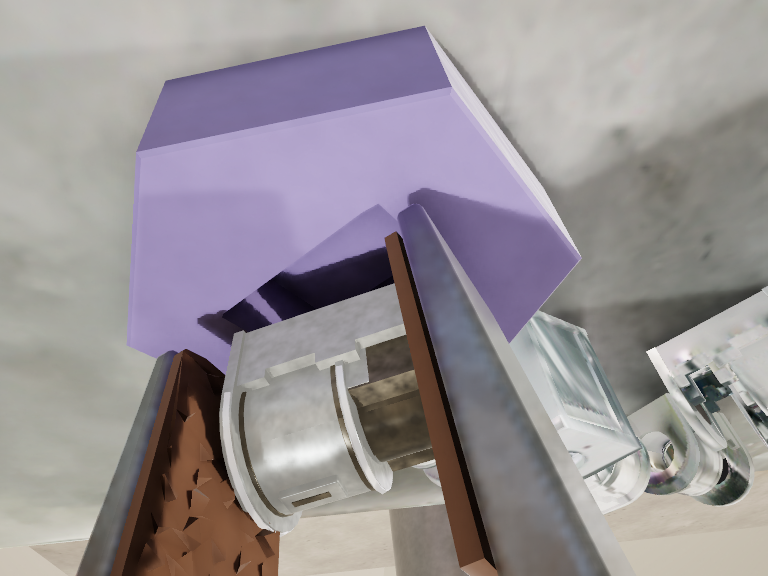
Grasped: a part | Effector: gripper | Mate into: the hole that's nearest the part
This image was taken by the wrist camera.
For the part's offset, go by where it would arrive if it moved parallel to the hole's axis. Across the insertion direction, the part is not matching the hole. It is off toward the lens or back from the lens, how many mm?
Back from the lens, 8.5 mm.

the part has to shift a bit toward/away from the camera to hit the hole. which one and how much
toward, 8.5 mm

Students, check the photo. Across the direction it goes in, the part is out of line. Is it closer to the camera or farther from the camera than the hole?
Farther

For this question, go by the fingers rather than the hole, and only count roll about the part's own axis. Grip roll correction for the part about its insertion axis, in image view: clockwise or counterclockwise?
counterclockwise

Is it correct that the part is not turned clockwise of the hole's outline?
No

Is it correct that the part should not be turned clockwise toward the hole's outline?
Yes

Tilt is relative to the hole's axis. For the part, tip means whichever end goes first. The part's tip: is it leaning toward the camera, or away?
away
